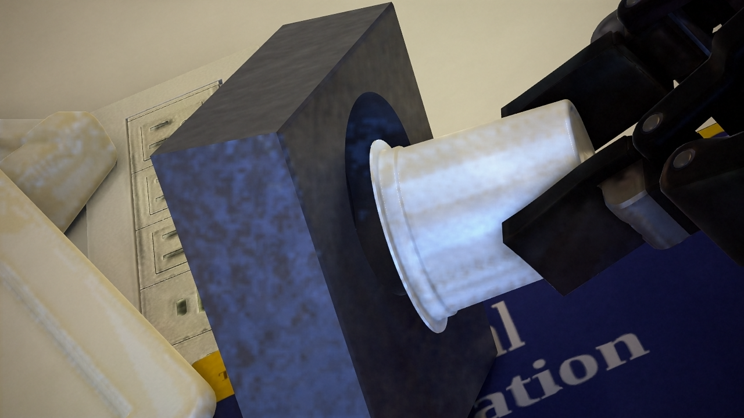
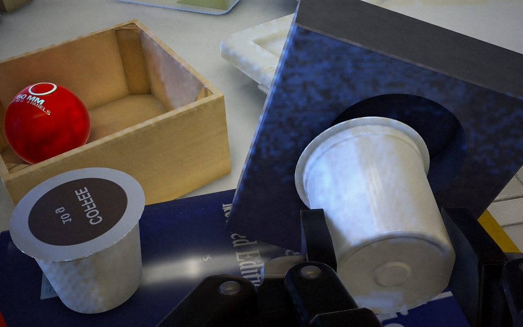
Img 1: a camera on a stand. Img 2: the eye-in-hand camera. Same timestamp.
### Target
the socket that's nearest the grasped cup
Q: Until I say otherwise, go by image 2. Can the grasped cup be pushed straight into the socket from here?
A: Not yet. Swing the grasped cup's rear end 12° left, pivoting on its leading end. Move the grasped cup 11 mm right and 5 mm closer to the camera. Then slide it straight in.
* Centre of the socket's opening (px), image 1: [387, 193]
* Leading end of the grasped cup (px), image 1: [407, 236]
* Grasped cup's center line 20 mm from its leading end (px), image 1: [486, 210]
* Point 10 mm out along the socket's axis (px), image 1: [425, 186]
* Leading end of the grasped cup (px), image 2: [361, 172]
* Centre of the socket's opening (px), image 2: [392, 152]
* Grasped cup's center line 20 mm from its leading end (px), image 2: [373, 212]
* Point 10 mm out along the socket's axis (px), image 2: [393, 171]
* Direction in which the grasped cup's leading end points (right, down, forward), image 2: [-0.04, -0.63, 0.77]
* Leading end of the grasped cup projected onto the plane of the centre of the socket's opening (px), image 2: [361, 163]
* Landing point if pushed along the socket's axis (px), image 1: [388, 239]
